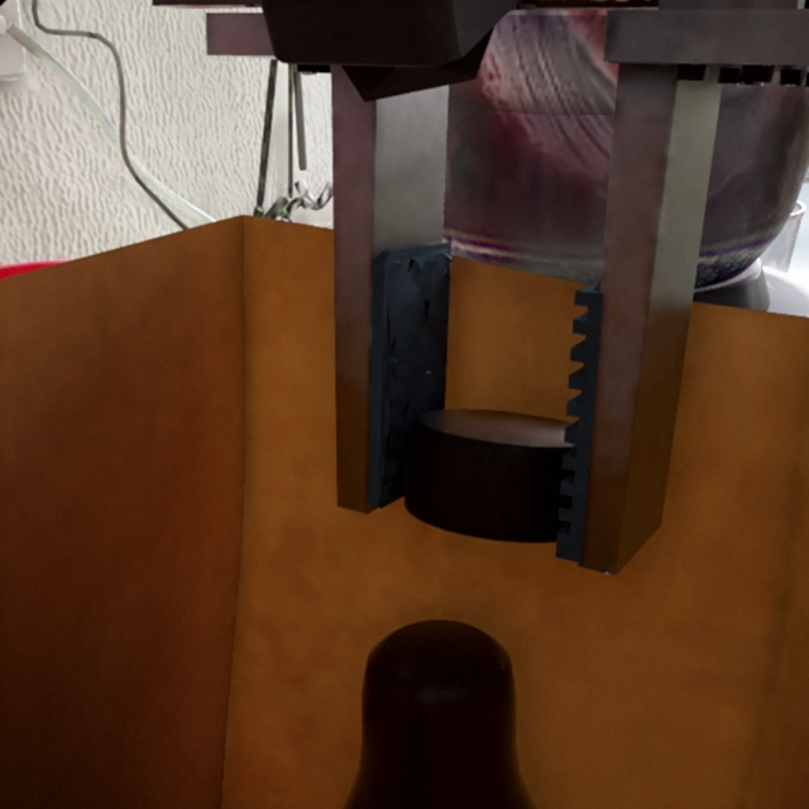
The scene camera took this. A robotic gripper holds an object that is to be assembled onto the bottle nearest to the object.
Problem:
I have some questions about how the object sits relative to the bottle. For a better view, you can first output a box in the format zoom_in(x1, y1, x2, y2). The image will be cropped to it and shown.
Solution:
zoom_in(350, 330, 720, 700)
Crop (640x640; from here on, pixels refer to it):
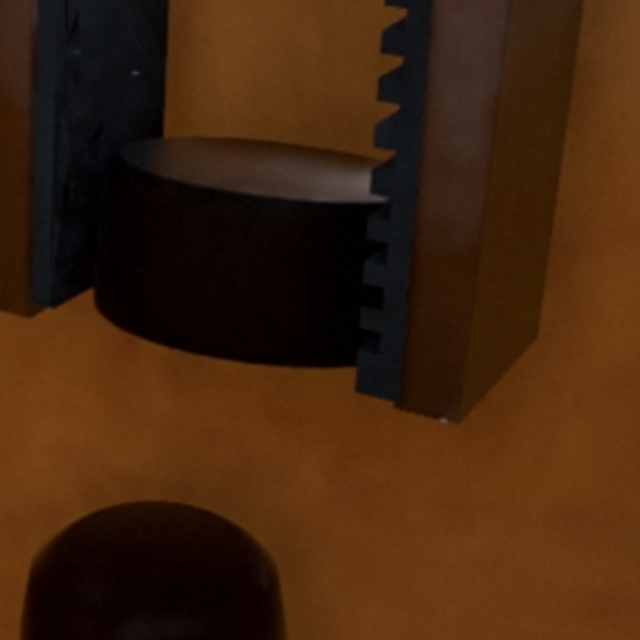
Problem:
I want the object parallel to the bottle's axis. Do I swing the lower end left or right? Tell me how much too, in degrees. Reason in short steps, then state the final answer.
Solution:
Lower end at (256, 320)
10 mm back along its center line: (267, 217)
If it were straight, that would be at (258, 224)
The difference has a component of 10.4 px right
At about 10.7 px/mm, that's 10.4 / 10.7 = 1.0 mm
Its top leans asin(1.0 / 10) = 6° that way, so its lower end points left
Answer: Right, 6°
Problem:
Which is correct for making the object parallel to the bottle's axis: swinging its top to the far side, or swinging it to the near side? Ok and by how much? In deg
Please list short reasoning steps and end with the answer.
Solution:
If it were straight, the object would be seen about 63° from end-on
It's seen about 75° from end-on
Its top leans 75 - 63 = 12° to the far side, so its lower end points to the near side
Answer: Near side, 12°
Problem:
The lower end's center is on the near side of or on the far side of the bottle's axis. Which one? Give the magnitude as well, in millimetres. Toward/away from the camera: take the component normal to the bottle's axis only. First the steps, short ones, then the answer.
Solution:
Lower end at (256, 320), bottle at (152, 550)
Gap along the axis ≈ 25.3 mm
Pushed straight on, it lands at (253, 545)
Its miss has a component of 6.6 px to the far side
Scale that way ≈ 5.75 px/mm
Offset = 6.6 / 5.75 = 1.1 mm
Answer: Far side, 1.1 mm
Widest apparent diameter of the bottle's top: 211 px
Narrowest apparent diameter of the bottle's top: 122 px
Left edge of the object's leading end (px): (91, 302)
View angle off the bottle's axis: 56°
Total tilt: 13°
